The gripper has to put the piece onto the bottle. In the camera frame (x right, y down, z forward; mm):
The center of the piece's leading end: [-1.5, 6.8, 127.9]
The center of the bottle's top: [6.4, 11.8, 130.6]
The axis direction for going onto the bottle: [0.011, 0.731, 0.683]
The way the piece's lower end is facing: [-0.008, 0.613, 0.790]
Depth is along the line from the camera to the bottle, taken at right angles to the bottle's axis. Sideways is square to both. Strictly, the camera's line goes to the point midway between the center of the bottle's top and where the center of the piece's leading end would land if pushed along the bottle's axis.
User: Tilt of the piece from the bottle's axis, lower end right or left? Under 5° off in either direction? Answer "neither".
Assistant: neither
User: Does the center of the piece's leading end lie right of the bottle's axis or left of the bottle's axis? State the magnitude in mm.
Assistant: Left, 7.9 mm
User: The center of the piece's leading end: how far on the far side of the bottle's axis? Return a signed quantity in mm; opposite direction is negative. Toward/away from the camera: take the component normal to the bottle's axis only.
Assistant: 1.3
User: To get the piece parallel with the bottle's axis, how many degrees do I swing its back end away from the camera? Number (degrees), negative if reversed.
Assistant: 9
